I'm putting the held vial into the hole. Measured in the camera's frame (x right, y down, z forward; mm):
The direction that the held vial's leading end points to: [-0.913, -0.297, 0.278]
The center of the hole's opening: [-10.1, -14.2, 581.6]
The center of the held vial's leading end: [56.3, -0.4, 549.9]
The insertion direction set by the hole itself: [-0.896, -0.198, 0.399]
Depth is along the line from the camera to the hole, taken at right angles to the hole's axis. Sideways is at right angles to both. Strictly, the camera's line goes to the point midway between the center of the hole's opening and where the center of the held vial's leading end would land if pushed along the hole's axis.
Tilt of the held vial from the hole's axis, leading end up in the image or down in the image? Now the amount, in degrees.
up, 5°

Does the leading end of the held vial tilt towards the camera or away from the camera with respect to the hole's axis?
towards

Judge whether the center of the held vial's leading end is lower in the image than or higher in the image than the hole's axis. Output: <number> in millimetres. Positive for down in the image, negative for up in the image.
-1

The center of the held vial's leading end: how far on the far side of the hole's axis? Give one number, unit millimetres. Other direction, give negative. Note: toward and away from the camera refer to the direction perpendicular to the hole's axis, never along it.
-2
